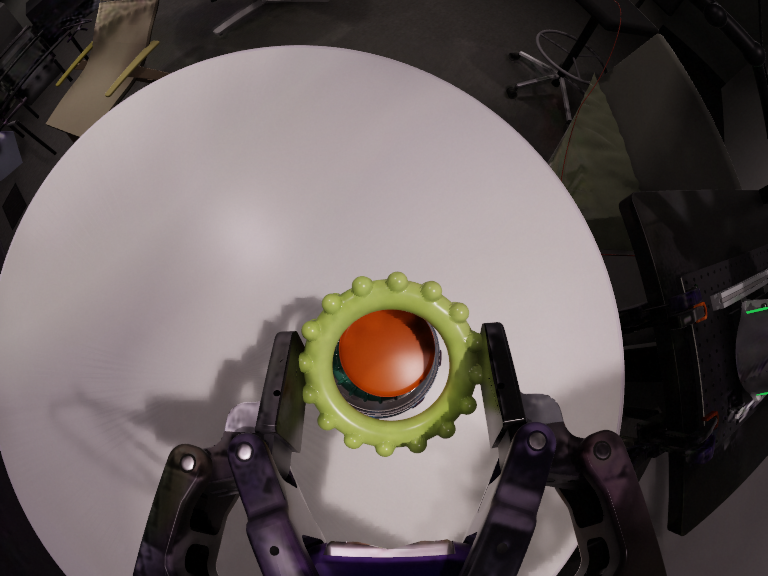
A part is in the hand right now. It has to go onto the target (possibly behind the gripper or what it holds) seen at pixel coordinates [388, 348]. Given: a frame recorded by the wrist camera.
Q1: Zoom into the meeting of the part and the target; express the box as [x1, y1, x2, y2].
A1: [220, 240, 470, 490]
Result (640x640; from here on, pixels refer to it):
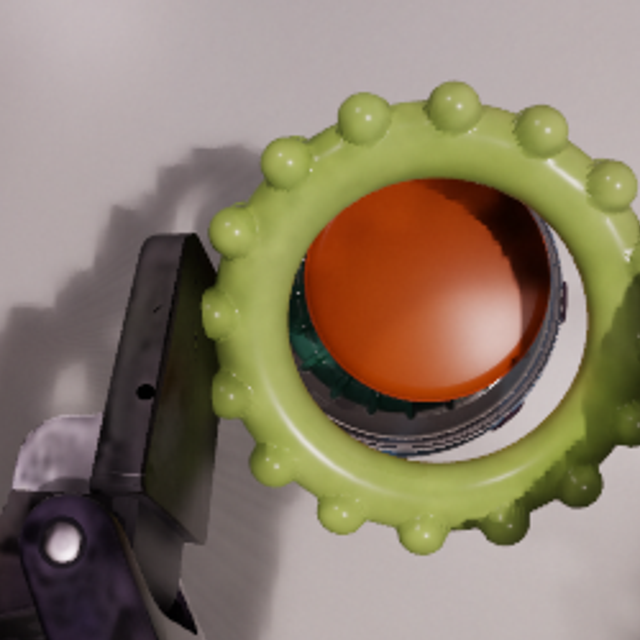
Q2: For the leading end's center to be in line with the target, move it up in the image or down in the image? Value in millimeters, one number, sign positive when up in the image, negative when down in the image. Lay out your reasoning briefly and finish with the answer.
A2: Leading end at (438, 314), target at (430, 277)
Gap along the axis ≈ 10.8 mm
Pushed straight on, it lands at (432, 314)
Its miss has a component of 36.4 px down in the image
Scale that way ≈ 6.28 px/mm
Offset = 36.4 / 6.28 = 5.8 mm
Answer: 5.8
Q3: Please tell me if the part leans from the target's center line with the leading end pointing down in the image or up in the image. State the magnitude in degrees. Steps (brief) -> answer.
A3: Leading end at (438, 314)
10 mm back along its center line: (437, 333)
If it were straight, that would be at (444, 314)
The difference has a component of 18.6 px down in the image
At about 7.34 px/mm, that's 18.6 / 7.34 = 2.5 mm
Its tail end leans asin(2.5 / 10) = 14° that way, so its leading end points up in the image
Answer: 14° up
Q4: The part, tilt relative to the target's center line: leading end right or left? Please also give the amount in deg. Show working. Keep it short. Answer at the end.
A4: Leading end at (438, 314)
10 mm back along its center line: (437, 333)
If it were straight, that would be at (444, 314)
The difference has a component of 6.7 px left
At about 7.38 px/mm, that's 6.7 / 7.38 = 0.9 mm
Its tail end leans asin(0.9 / 10) = 5° that way, so its leading end points right
Answer: 5° right
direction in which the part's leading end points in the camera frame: [0.03, -0.04, 1.00]
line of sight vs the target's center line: 5°
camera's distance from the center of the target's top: 14.2 cm
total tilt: 16°
